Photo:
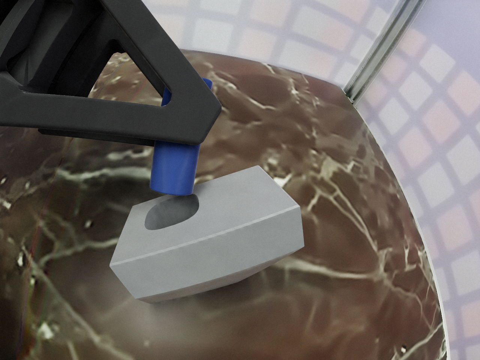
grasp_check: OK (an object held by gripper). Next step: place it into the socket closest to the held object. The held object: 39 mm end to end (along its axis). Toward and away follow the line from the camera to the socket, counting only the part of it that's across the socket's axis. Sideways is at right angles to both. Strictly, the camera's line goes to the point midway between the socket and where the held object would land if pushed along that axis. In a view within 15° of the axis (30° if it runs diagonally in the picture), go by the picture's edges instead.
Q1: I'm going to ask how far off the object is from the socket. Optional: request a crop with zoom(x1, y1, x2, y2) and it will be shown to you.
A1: zoom(110, 140, 230, 260)
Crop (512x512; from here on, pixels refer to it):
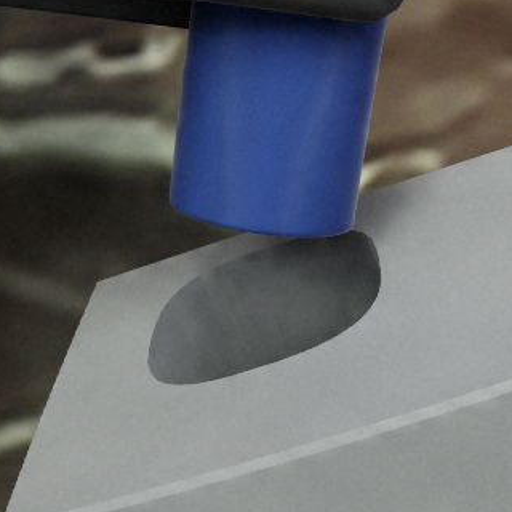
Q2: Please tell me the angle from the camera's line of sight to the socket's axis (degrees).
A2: 65
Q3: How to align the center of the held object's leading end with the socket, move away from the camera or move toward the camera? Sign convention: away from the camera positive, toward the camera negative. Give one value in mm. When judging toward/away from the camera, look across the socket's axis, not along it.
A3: -1
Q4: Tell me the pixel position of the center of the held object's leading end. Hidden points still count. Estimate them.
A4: (261, 213)
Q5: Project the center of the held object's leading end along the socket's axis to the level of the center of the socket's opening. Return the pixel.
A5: (291, 284)
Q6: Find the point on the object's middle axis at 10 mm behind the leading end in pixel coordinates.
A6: (277, 95)
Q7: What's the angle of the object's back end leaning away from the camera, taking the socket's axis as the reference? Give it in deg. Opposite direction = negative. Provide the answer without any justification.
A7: 6
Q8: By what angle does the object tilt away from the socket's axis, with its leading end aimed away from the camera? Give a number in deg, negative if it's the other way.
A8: -6
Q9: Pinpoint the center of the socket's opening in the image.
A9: (262, 300)
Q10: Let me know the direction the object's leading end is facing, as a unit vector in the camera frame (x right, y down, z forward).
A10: [-0.18, 0.98, 0.12]
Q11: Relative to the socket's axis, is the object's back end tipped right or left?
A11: Right
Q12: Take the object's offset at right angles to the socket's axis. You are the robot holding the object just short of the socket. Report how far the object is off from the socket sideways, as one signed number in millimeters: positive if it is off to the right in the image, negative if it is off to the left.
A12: +3 mm
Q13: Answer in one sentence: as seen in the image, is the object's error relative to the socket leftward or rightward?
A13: Its error is rightward.
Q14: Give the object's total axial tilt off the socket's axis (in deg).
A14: 30
